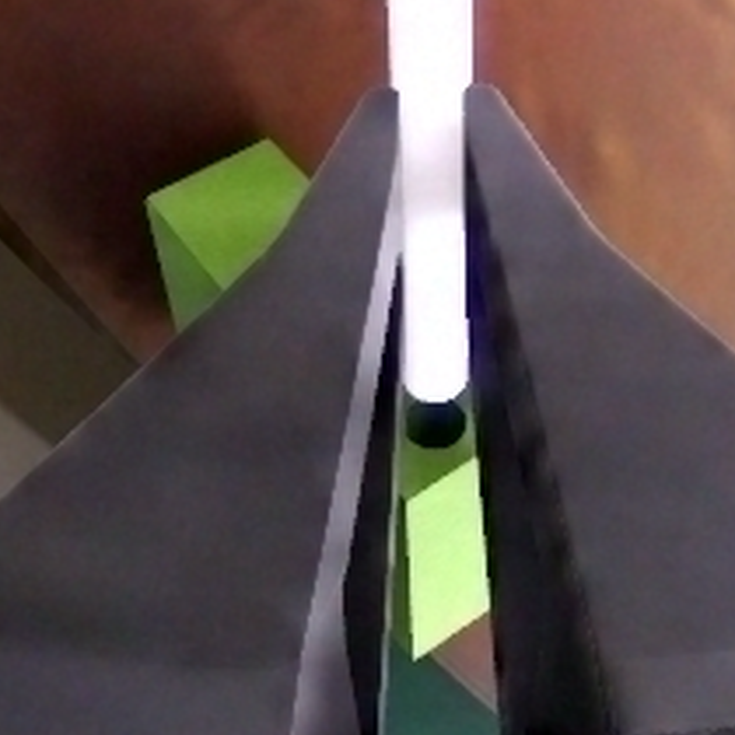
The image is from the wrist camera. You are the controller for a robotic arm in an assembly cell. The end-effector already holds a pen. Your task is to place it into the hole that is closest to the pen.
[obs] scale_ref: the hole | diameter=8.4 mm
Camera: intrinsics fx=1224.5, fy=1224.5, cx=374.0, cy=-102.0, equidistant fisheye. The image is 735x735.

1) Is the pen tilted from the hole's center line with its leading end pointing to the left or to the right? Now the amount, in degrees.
0.0°
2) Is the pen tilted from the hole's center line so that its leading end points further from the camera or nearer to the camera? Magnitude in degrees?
1.2° nearer
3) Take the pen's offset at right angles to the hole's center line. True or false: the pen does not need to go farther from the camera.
False
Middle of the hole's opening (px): (434, 422)
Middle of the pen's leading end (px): (435, 376)
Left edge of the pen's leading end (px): (403, 377)
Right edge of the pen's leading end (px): (466, 376)
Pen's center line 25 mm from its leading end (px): (433, 237)
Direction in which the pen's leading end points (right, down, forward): [0.04, 0.86, 0.51]
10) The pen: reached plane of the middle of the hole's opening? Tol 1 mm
No
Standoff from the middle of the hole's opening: 15 mm
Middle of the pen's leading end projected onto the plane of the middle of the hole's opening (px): (435, 442)
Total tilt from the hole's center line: 1.2°
